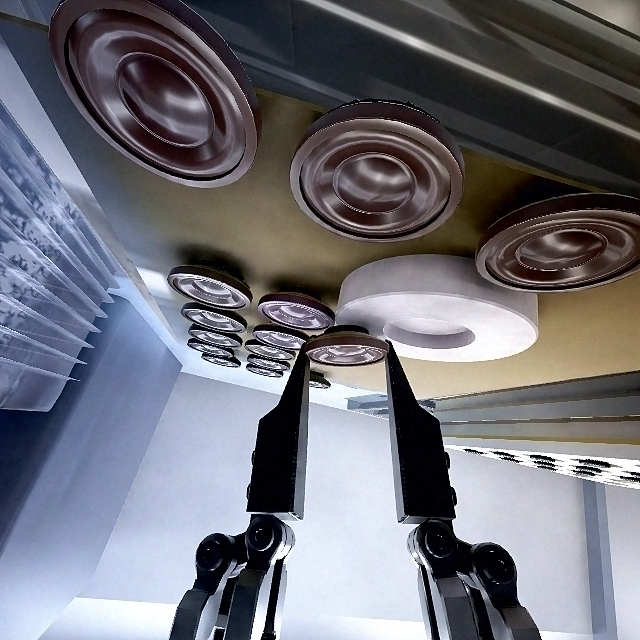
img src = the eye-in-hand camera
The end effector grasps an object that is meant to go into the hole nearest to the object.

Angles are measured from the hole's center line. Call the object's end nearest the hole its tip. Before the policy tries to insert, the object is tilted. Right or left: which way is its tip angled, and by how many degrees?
Left, 10.2 degrees
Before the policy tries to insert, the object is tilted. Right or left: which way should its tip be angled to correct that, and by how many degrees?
Right, 10.2 degrees
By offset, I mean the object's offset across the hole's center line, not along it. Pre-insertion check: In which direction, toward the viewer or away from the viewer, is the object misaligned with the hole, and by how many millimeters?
Away from the viewer, 2.6 mm
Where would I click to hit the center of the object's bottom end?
(346, 331)
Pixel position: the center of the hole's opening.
(427, 335)
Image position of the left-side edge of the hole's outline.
(382, 329)
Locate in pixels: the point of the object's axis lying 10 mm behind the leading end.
(346, 356)
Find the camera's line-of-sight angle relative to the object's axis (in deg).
71.1 deg
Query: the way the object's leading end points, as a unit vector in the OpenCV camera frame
[0.01, -0.93, 0.36]
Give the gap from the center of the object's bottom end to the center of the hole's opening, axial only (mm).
2.0 mm
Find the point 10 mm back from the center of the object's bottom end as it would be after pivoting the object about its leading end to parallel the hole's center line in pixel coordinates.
(342, 355)
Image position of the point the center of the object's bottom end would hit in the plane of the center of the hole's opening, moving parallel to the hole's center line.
(347, 326)
